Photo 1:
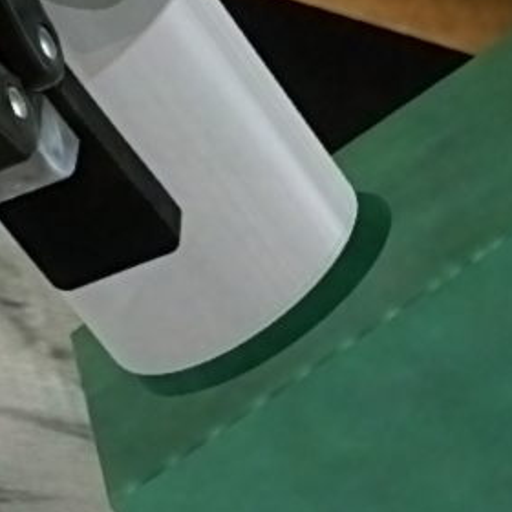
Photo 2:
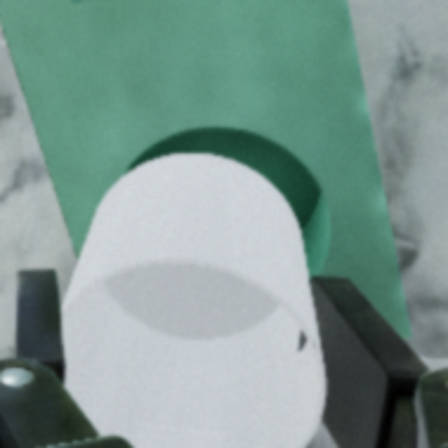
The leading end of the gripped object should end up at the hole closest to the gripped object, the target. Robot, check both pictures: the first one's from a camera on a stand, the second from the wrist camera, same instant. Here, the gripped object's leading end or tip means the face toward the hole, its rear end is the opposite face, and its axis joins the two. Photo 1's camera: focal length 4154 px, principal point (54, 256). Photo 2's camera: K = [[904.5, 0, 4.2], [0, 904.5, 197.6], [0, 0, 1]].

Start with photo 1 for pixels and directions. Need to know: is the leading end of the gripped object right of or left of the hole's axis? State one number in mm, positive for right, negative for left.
-1.9
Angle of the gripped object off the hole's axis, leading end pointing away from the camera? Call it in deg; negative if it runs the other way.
1.6
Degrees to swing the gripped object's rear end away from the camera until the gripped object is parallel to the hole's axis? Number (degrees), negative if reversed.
1.6
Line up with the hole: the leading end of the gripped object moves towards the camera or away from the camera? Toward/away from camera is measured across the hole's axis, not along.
towards
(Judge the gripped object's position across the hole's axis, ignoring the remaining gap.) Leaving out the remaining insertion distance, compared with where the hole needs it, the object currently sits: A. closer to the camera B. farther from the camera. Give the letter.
B
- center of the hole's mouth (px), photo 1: (262, 292)
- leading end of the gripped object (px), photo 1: (237, 278)
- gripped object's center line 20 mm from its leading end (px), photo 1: (165, 182)
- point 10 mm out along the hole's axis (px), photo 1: (226, 244)
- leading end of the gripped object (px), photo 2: (193, 249)
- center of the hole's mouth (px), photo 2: (216, 230)
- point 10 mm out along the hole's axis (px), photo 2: (214, 251)
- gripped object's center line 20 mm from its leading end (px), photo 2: (189, 295)
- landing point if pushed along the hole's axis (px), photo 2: (194, 245)
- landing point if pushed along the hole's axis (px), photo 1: (244, 288)
